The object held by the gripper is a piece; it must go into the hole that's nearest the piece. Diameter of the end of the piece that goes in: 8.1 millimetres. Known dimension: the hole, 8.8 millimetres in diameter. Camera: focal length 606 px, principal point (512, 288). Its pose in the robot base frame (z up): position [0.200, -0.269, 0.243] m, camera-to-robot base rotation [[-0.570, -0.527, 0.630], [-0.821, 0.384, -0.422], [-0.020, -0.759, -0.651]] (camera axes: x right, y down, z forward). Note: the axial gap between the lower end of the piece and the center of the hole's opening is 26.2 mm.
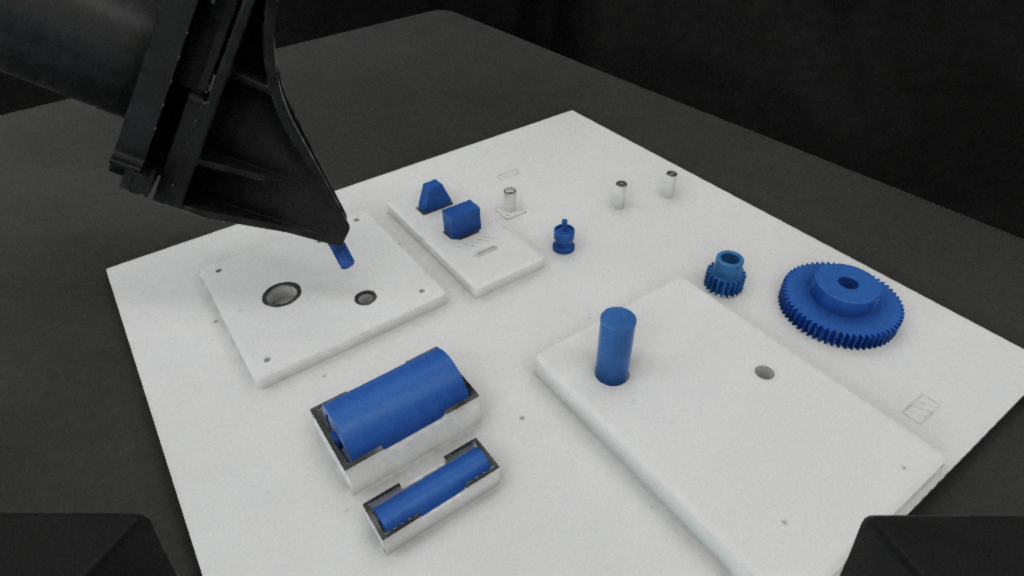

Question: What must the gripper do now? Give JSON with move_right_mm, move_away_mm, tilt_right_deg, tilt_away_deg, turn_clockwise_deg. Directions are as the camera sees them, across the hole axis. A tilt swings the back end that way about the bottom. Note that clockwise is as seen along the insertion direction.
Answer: {"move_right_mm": 5.0, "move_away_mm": 1.3, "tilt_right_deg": 12, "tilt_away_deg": -10, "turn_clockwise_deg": 0}
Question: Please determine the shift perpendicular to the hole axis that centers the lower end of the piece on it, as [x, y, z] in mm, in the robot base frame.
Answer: [-0.1, -5.1, 0.0]
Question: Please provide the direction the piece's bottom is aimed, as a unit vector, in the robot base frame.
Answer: [-0.22, -0.15, -0.96]
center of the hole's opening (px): (365, 297)
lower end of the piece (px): (348, 264)
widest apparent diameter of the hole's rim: 16 px
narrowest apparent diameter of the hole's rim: 10 px
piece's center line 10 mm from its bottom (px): (340, 249)
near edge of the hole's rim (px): (366, 302)
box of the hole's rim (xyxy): [357, 292, 373, 302]
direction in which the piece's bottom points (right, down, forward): [0.27, 0.79, 0.55]
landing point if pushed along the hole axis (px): (357, 301)
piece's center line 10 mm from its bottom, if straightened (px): (344, 250)
